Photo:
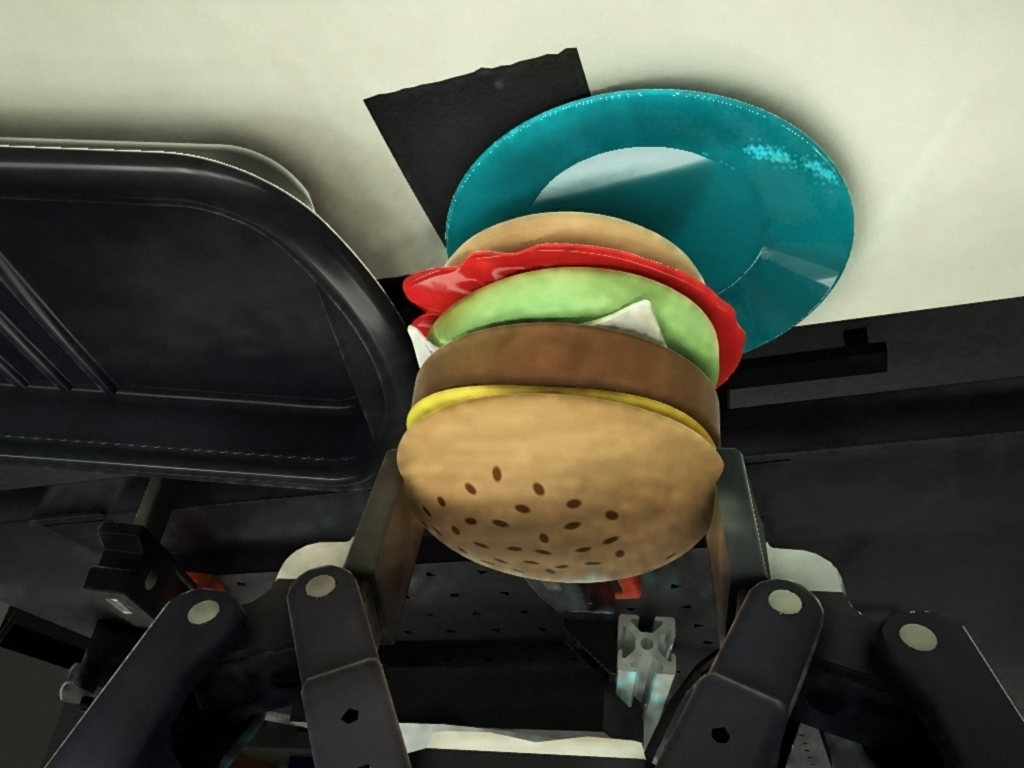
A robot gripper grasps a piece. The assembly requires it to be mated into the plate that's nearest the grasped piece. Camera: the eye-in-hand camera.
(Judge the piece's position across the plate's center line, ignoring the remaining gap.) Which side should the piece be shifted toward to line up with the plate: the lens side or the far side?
the far side

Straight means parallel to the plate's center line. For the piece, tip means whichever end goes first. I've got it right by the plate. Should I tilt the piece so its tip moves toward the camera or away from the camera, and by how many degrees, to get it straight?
Tip away from the camera, 5°

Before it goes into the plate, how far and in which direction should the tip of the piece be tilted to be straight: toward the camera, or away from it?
5° away from the camera

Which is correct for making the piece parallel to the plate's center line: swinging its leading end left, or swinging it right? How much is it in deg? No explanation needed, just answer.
0°
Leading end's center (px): (571, 288)
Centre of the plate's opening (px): (642, 258)
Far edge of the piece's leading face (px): (573, 350)
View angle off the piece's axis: 55°
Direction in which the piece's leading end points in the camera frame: [0.09, -0.88, 0.47]
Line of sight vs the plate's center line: 48°

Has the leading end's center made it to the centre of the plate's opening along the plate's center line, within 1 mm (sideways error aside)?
No
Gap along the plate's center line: 12.0 mm
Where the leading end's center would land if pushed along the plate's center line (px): (574, 251)
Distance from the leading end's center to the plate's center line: 17.2 mm
